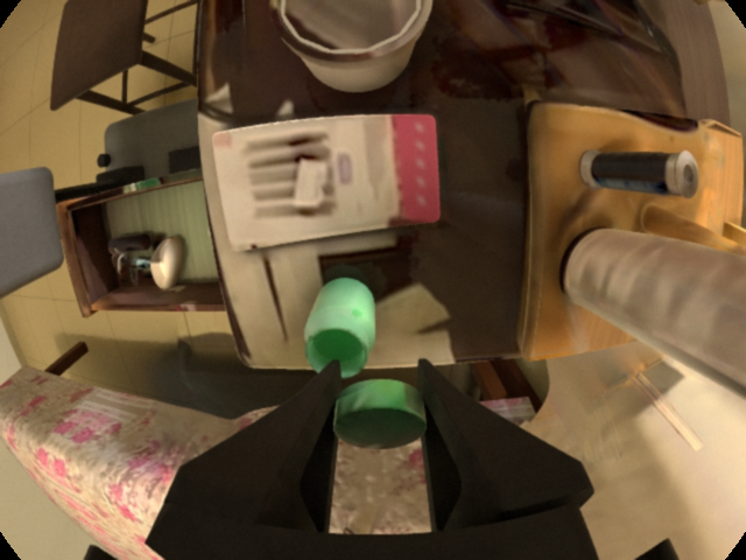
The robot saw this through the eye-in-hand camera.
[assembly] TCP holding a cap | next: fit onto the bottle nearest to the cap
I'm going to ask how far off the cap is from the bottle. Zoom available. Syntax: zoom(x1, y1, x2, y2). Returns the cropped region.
zoom(310, 280, 520, 490)
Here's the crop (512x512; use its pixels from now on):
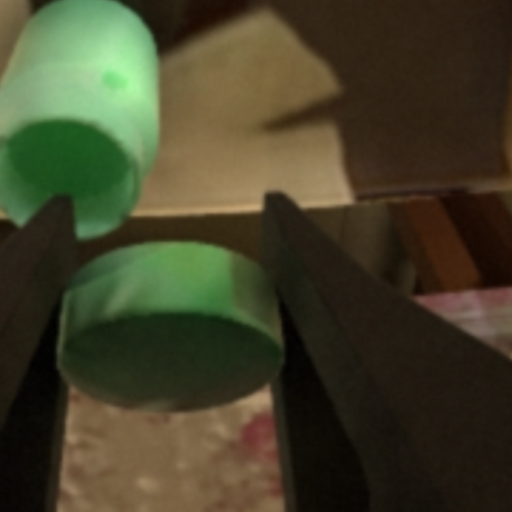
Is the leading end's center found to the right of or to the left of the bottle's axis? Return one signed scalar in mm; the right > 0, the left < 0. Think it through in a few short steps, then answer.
Leading end at [169, 301], bottle at [63, 182]
Gap along the axis ≈ 20.3 mm
Pushed straight on, it lands at [167, 216]
Its miss has a component of 106.4 px to the right
Scale that way ≈ 6.32 px/mm
Offset = 106.4 / 6.32 = 16.8 mm
=> +16.8
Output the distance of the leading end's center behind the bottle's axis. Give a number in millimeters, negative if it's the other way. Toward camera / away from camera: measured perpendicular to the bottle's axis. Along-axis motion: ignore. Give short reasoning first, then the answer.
Leading end at [169, 301], bottle at [63, 182]
Gap along the axis ≈ 20.3 mm
Pushed straight on, it lands at [167, 216]
Its miss has a component of 26.1 px away from the viewer
Scale that way ≈ 5.09 px/mm
Offset = 26.1 / 5.09 = 5.1 mm
=> +5.1
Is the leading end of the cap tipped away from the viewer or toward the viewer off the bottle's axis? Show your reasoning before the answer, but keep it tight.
Leading end at [169, 301]
10 mm back along its center line: [170, 364]
If it were straight, that would be at [170, 353]
The difference has a component of 12.7 px away from the viewer
At about 5.1 px/mm, that's 12.7 / 5.1 = 2.5 mm
Its rear end leans asin(2.5 / 10) = 14° that way, so its leading end points toward the viewer
=> Toward
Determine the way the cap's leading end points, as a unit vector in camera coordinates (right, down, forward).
[0.00, -0.57, 0.82]
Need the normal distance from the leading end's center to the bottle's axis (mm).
17.6 mm
